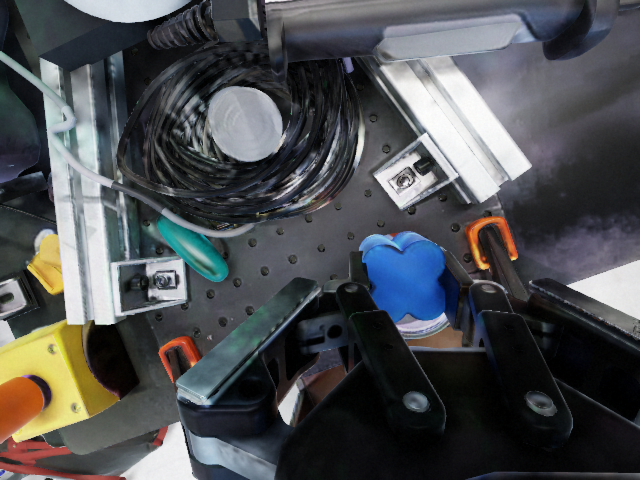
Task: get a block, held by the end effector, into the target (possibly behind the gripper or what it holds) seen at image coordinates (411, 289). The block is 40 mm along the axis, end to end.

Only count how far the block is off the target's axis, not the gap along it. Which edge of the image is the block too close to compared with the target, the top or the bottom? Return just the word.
top
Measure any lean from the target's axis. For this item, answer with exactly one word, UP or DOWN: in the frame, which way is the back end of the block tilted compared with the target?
DOWN
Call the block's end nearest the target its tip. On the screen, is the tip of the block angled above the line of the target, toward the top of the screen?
Yes
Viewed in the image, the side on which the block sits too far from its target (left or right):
Left
